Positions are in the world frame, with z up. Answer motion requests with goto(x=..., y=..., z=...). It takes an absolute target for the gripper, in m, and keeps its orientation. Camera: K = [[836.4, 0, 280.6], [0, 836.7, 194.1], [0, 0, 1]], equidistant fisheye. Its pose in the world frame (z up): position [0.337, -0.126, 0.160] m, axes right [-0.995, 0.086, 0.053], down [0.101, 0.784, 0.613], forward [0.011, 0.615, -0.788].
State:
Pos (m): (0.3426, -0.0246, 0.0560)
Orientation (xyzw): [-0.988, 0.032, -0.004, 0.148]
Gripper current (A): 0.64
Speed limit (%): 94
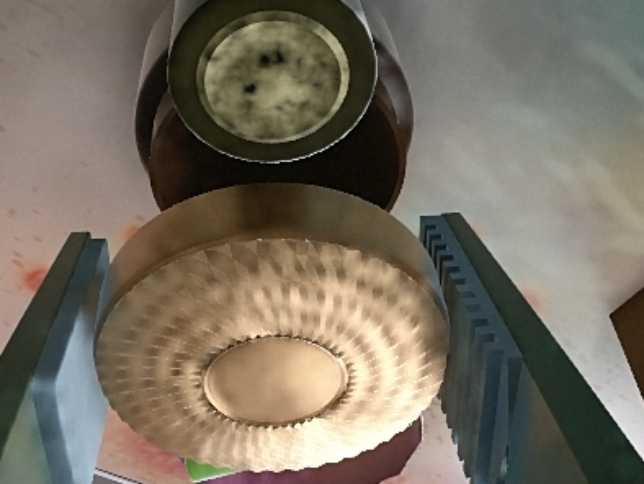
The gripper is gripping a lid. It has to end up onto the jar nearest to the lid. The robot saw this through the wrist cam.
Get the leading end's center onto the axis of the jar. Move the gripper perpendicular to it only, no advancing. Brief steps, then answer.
Now at (0.3426, -0.0246, 0.0560)
Move by (-0.0034, -0.0080, 0.0000)
x: 0.3426 - 0.0034 = 0.3392
y: -0.0246 - 0.0080 = -0.0326
z: 0.0560 + 0.0000 = 0.0560
Answer: goto(x=0.3392, y=-0.0326, z=0.0560)
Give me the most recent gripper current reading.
0.64 A
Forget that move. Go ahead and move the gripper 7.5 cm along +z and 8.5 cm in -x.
goto(x=0.2576, y=-0.0246, z=0.1310)
